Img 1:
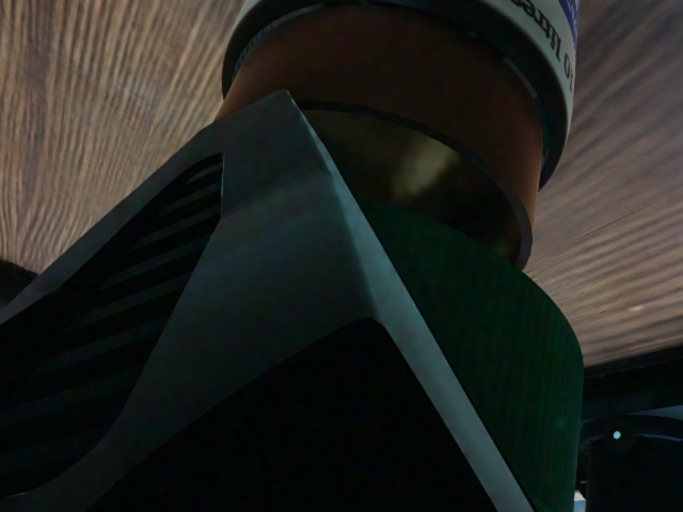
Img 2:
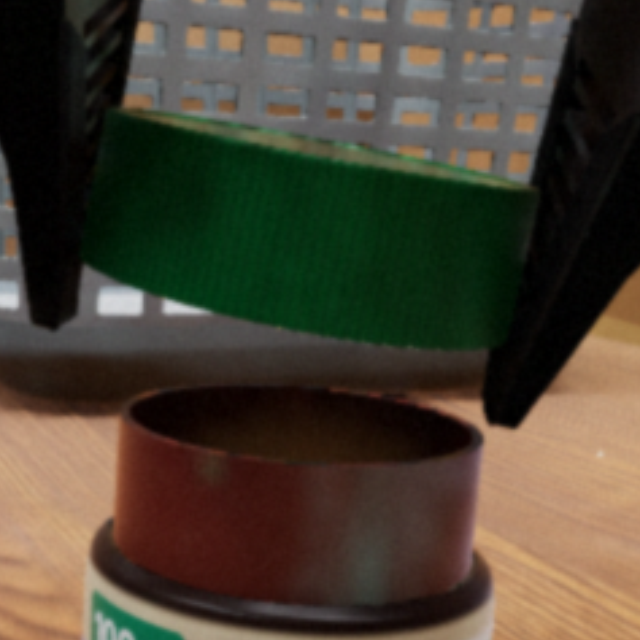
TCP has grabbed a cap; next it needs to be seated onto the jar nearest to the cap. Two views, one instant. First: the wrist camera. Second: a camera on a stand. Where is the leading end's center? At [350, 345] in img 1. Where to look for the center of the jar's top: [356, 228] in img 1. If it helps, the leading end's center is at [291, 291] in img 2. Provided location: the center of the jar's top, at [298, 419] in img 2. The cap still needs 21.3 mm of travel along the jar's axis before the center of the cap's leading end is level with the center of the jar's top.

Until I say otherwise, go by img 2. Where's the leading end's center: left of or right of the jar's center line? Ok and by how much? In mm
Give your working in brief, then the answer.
Leading end at [291, 291], jar at [298, 419]
Gap along the axis ≈ 21.3 mm
Pushed straight on, it lands at [281, 422]
Its miss has a component of 16.8 px left
Scale that way ≈ 6.2 px/mm
Offset = 16.8 / 6.2 = 2.7 mm
Answer: Left, 2.7 mm
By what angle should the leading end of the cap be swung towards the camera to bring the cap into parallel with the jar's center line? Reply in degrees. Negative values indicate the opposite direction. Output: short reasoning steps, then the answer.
If it were straight, the cap would be seen about 83° from end-on
It's seen about 81° from end-on
Its back end leans 83 - 81 = 2° towards the camera, so its leading end points away from the camera
Answer: 2
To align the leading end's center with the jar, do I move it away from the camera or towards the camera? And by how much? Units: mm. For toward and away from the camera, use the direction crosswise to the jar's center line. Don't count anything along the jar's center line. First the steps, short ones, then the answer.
Img 2: leading end at [291, 291], jar at [298, 419]
Img 1: leading end at [350, 345], jar at [356, 228]
Let g be the gap along the axis, d the offset away from img 2's camera, and s the offset to the right in img 2
s ≈ -2.7 mm
In img 2 it looks 20.1 mm out along the axis: 0.98 g + 0.21 d = 20.1
In img 1 it looks 4.3 mm across the axis (right is positive): -0.76 d - 0.65 s = 4.3
Solving: g = 21.2 mm, d = -3.3 mm
Answer: Away, 3.3 mm
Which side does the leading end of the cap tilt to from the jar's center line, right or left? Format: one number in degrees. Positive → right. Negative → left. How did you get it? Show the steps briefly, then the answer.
Leading end at [291, 291]
20 mm back along its center line: [317, 165]
If it were straight, that would be at [300, 163]
The difference has a component of 17.1 px right
At about 6.5 px/mm, that's 17.1 / 6.5 = 2.6 mm
Its back end leans asin(2.6 / 20) = 7° that way, so its leading end points left
Answer: -7
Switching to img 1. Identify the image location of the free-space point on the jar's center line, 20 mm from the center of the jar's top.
[326, 330]
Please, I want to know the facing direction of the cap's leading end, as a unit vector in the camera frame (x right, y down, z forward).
[0.29, -0.75, 0.60]
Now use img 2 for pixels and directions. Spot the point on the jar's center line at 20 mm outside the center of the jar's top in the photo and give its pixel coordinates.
[307, 298]
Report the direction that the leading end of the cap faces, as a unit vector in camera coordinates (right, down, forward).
[-0.18, 0.96, 0.23]
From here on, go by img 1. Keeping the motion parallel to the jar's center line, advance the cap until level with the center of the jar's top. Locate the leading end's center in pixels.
[380, 234]
